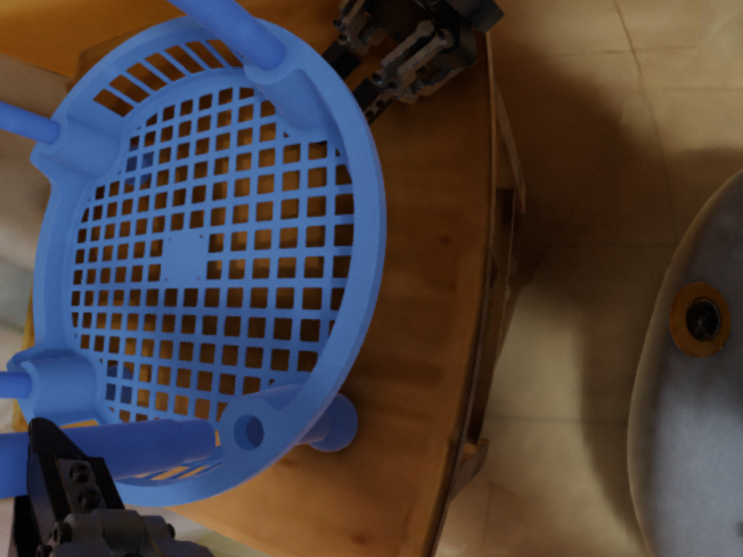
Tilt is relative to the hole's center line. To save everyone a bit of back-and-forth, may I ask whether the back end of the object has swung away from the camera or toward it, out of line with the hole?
Away
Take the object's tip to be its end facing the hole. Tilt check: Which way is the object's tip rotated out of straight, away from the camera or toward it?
The tip is rotated 4° toward the camera.
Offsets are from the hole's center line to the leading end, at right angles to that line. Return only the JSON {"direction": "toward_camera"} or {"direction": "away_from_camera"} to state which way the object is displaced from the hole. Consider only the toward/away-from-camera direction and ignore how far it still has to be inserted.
{"direction": "toward_camera"}
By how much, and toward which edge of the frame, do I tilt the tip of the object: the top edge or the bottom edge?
2° toward the bottom edge
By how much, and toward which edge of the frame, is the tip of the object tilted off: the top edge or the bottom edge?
2° toward the top edge
